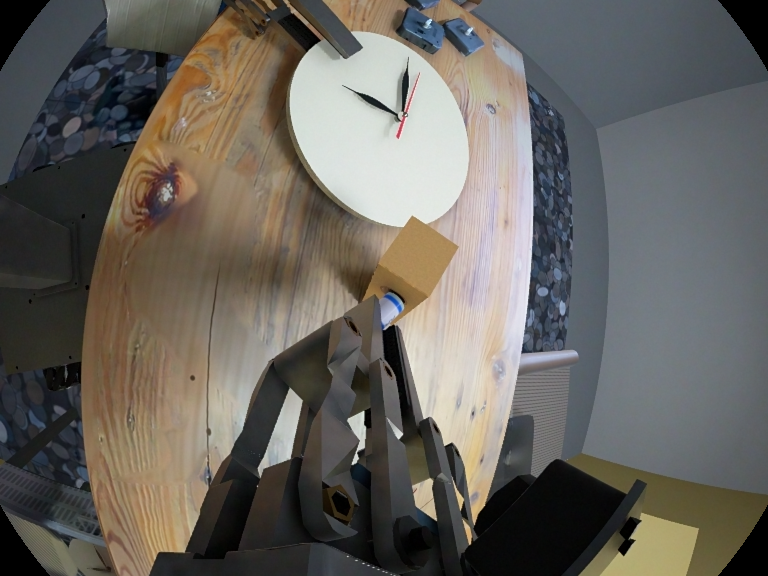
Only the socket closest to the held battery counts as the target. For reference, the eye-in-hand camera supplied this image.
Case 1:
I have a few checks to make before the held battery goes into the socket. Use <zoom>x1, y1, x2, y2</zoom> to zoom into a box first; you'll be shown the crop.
<zoom>350, 250, 450, 350</zoom>
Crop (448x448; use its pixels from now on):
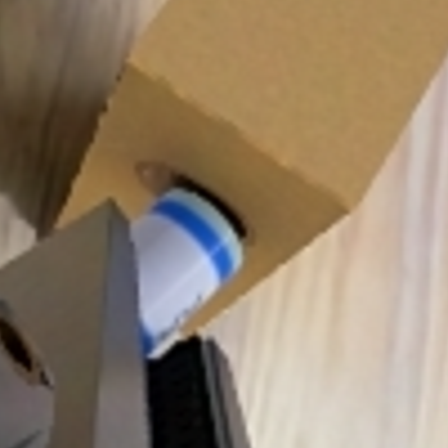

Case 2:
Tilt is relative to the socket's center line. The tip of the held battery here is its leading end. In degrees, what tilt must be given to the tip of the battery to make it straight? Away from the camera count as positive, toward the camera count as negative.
-7°

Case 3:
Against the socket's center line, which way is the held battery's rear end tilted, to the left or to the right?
left

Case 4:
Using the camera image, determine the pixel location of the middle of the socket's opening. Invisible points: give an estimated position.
(195, 204)

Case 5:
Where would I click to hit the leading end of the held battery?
(205, 227)

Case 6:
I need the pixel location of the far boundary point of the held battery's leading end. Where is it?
(193, 243)

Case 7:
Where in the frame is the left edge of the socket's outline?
(145, 171)

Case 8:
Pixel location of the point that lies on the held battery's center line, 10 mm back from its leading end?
(156, 275)

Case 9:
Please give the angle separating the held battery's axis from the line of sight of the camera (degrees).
66°

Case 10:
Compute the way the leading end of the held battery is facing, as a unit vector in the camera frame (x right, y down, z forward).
[0.67, -0.62, 0.41]

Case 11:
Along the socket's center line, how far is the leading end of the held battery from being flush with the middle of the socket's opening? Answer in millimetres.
2.9 mm

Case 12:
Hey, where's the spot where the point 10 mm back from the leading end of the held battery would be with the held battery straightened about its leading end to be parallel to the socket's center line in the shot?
(166, 287)

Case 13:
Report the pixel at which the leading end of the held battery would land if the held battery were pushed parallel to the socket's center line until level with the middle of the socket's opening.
(216, 210)

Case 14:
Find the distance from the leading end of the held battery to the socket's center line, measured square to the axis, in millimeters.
4.1 mm

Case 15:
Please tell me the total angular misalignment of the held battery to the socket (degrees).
14°
